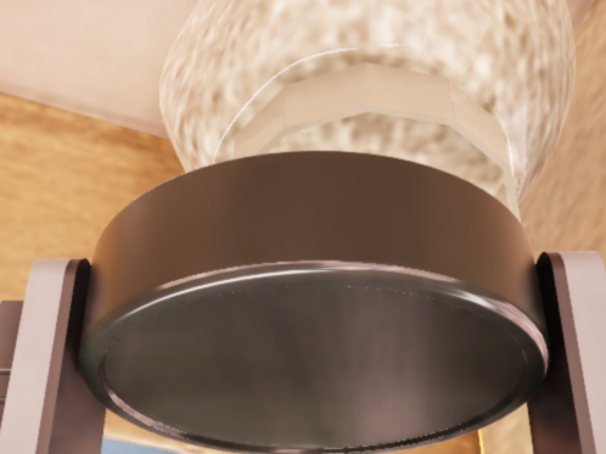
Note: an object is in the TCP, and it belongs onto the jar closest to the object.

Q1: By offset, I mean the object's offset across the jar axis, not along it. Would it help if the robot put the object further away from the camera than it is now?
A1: Yes

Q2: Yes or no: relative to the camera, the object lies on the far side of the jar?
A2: No

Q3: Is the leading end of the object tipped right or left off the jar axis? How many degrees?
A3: left, 1°

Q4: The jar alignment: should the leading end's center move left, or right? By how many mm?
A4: right, 10 mm

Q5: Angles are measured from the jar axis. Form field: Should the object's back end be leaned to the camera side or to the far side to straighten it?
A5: The back end should be leaned 13° to the camera side.
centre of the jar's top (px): (367, 231)
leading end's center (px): (309, 287)
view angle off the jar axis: 43°
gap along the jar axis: 33 mm
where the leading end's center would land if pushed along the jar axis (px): (311, 154)
